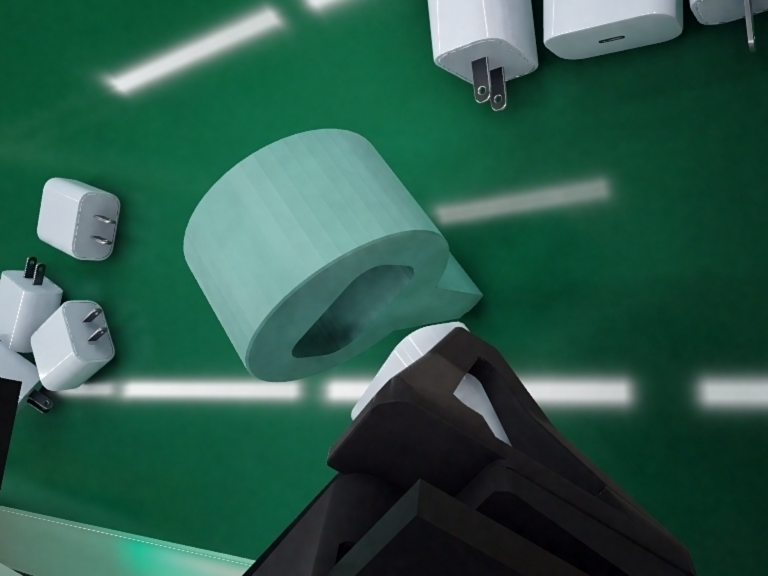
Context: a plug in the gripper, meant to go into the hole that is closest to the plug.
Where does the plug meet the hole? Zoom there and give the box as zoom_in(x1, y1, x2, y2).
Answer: zoom_in(270, 190, 540, 460)
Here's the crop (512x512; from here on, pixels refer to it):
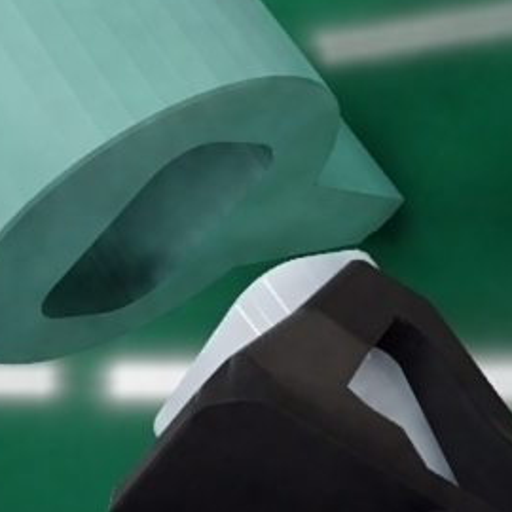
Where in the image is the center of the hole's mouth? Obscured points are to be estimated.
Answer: (158, 233)
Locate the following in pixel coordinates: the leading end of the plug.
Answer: (257, 342)
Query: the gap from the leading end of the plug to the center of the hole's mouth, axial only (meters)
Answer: 0.0246
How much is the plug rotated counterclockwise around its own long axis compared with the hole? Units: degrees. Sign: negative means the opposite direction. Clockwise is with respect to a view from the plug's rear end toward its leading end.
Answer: 11
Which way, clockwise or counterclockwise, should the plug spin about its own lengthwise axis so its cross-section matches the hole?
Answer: Clockwise
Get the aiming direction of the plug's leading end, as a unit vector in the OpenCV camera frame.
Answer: [-0.52, -0.70, 0.48]
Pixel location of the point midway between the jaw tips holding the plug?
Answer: (310, 387)
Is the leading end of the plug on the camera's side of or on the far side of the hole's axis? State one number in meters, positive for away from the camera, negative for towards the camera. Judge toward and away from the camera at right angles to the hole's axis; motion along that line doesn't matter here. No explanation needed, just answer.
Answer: -0.0005
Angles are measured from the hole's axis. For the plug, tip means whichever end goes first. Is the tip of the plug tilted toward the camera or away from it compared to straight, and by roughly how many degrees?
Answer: Away from the camera, 6°
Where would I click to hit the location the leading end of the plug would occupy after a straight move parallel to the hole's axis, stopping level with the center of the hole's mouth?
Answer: (175, 220)
